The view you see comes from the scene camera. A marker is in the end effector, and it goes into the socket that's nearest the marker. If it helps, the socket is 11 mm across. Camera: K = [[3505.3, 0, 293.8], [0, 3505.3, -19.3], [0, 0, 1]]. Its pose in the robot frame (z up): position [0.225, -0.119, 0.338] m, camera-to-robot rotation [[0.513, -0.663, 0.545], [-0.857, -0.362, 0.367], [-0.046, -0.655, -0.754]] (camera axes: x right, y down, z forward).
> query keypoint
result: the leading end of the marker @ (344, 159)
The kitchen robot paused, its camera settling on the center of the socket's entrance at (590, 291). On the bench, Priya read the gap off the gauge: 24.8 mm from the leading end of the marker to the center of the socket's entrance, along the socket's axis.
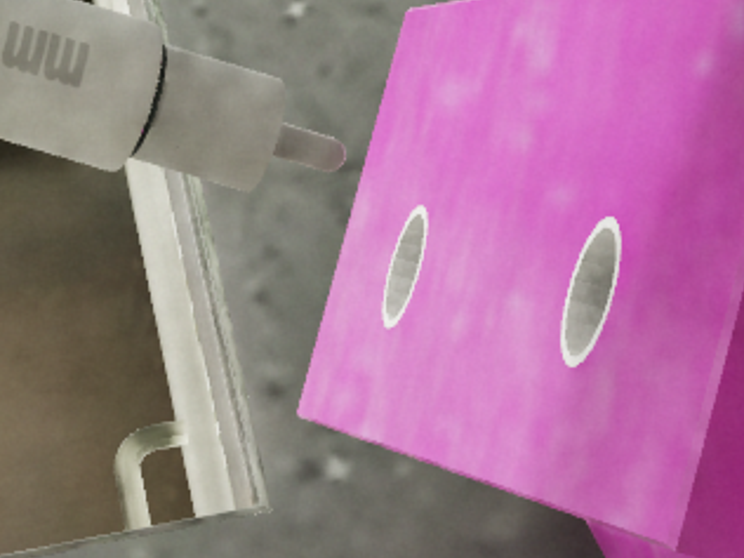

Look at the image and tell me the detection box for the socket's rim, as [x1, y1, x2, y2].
[565, 227, 616, 356]
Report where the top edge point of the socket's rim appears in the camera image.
(608, 226)
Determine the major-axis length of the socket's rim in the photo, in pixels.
134
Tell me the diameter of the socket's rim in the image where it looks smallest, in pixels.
38
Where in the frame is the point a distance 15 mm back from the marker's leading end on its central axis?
(167, 106)
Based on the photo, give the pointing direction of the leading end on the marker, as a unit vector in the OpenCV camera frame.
[0.92, 0.29, 0.26]
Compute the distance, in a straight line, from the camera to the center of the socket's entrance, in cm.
29.2 cm
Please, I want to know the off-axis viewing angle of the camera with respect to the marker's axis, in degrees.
74
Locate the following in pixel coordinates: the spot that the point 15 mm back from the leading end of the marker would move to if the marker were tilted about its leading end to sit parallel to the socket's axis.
(164, 107)
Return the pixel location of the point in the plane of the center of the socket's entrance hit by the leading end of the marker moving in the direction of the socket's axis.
(634, 242)
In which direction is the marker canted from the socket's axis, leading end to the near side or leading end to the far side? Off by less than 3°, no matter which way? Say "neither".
far side
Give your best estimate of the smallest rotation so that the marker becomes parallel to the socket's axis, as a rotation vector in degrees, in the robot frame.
[-4, -1, -2]
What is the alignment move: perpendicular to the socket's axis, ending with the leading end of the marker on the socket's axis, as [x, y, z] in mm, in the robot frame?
[-0.3, 3.7, -8.8]
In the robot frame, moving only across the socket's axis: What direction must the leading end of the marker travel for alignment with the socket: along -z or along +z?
-z
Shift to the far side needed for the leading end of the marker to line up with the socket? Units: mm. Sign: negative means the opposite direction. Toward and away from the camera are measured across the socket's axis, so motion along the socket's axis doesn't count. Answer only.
+8.3
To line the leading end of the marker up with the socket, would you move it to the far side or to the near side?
far side
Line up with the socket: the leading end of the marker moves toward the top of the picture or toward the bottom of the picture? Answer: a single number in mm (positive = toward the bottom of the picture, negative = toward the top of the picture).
+4.8
